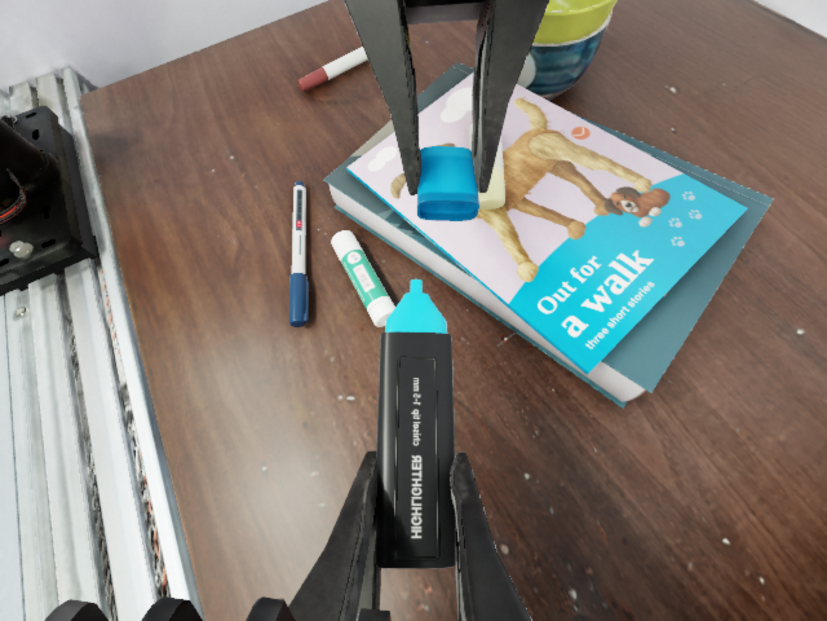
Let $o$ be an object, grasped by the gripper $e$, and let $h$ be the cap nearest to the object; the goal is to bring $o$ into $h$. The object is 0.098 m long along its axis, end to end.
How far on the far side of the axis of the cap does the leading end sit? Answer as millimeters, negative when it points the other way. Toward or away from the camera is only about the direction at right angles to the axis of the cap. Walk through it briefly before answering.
Leading end at x=416, y=279, cap at x=447, y=211
Gap along the axis ≈ 31.4 mm
Pushed straight in, it lands at x=415, y=216
Its miss has a component of 4.0 px to the far side
Scale that way ≈ 1.47 px/mm
Offset = 4.0 / 1.47 = 2.7 mm
Answer: +2.7
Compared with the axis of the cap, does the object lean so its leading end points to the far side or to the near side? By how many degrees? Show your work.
If it were straight, the object would be seen about 61° from end-on
It's seen about 62° from end-on
Its rear end leans 62 - 61 = 1° to the far side, so its leading end points to the near side
Answer: Near side, 1 degree
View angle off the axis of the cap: 51 degrees
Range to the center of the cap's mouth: 16.9 cm
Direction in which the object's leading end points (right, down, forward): [0.01, -0.92, 0.40]
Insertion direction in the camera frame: [-0.01, -0.91, 0.41]
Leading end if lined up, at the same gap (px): x=451, y=274
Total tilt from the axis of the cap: 1 degree
